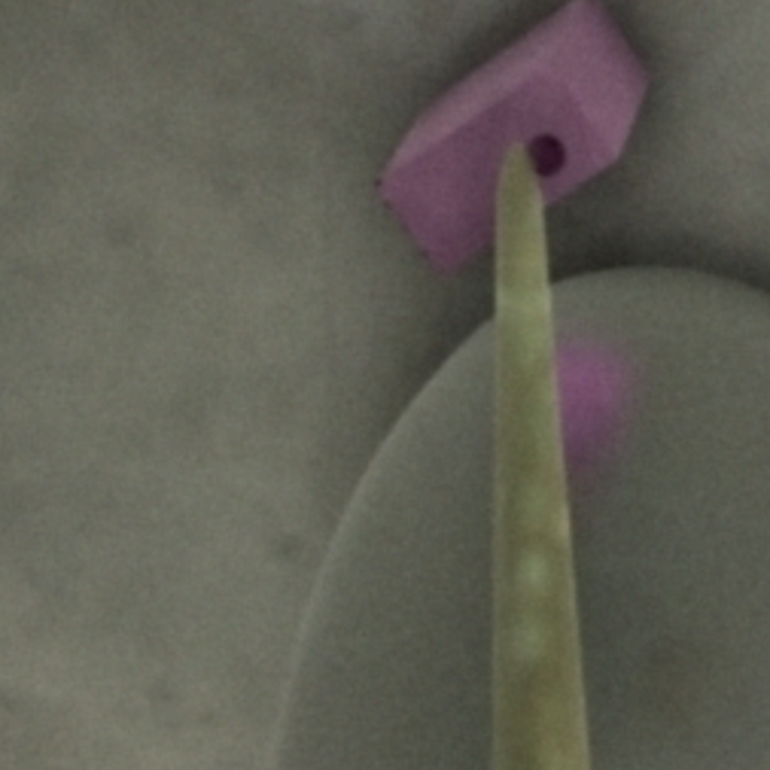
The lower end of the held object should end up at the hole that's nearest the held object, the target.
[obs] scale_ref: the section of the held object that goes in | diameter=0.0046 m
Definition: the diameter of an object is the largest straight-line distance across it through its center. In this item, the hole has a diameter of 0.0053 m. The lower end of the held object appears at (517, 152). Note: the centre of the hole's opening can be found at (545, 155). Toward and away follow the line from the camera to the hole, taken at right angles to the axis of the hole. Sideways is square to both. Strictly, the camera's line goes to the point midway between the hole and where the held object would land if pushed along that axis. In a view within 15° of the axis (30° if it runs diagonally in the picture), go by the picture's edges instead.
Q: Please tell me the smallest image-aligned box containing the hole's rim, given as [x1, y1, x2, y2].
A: [524, 134, 565, 176]

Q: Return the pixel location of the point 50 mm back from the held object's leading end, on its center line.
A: (523, 296)

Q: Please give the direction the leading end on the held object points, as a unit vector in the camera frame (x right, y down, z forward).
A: [-0.04, -0.57, 0.82]

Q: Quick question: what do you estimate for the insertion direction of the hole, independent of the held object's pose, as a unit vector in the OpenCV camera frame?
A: [0.15, -0.59, 0.79]

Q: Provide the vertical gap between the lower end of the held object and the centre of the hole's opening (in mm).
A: 6 mm

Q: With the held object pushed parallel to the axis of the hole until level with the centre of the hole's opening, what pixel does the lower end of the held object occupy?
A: (525, 136)

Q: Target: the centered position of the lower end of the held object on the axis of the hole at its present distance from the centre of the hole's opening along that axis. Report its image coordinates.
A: (537, 172)

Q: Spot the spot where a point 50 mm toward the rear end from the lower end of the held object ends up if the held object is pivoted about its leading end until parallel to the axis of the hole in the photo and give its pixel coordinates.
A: (436, 307)

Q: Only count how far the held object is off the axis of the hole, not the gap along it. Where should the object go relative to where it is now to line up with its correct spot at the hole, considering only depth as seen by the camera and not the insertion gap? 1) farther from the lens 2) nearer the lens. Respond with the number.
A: 1

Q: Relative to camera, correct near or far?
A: Far

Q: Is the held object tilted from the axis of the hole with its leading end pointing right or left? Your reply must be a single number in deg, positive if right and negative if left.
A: -9

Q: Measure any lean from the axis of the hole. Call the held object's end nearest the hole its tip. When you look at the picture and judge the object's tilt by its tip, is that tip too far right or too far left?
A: The tip is too far left.

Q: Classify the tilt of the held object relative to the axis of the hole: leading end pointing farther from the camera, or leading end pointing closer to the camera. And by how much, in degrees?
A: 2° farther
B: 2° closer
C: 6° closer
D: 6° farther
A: D

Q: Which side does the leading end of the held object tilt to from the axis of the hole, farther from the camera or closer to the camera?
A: farther

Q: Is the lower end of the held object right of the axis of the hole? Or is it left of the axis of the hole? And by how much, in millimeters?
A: left, 3 mm
